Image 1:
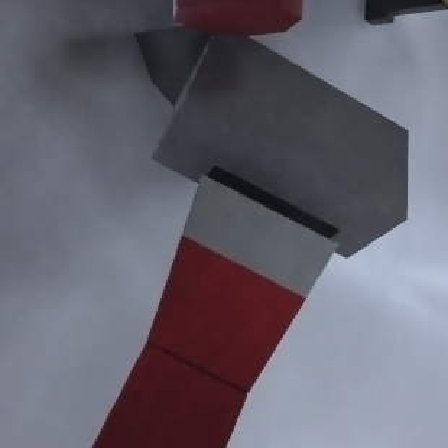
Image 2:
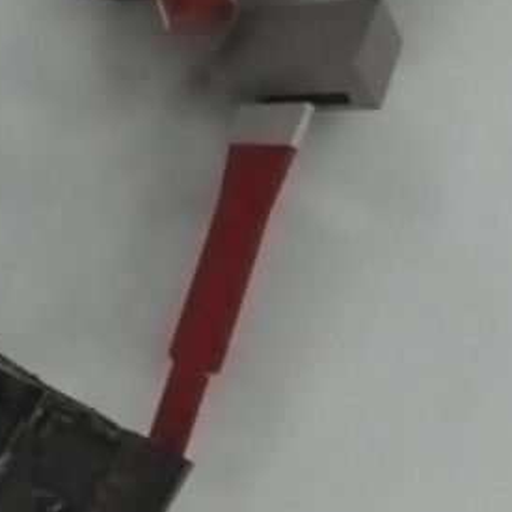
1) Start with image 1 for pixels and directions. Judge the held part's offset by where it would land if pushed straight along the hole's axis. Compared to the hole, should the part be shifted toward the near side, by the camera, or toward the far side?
Toward the far side, 7.0 mm.

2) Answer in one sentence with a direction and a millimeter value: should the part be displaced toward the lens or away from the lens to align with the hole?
It should be displaced 7.0 mm away from the lens.

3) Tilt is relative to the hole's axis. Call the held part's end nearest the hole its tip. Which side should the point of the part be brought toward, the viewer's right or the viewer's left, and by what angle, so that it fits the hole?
The viewer's left, 11°

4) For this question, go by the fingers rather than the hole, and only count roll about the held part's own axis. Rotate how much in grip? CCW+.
-8°

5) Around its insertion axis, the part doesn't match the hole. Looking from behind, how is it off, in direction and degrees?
Counter-clockwise by 10°

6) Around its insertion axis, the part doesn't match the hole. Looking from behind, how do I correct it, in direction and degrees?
Clockwise by 10°

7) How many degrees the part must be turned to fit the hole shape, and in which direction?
10° clockwise

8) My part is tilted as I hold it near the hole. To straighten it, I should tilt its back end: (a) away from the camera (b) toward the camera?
b

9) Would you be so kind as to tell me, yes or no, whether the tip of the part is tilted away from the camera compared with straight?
No
